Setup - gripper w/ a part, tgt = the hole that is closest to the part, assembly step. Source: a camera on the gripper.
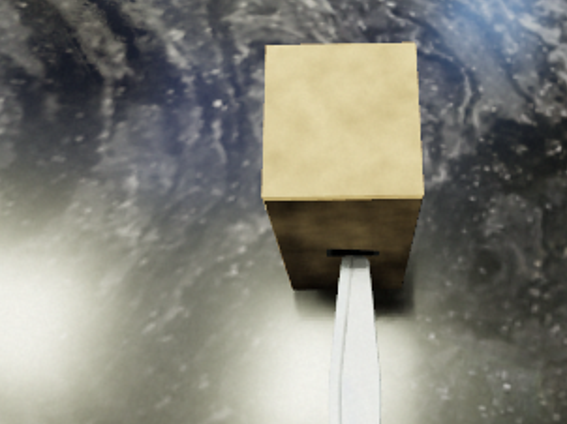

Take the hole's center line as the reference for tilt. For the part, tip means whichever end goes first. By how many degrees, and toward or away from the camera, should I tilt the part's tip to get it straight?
9 degrees, toward the camera.
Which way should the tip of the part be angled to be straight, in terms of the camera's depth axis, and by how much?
Toward the camera, 9°
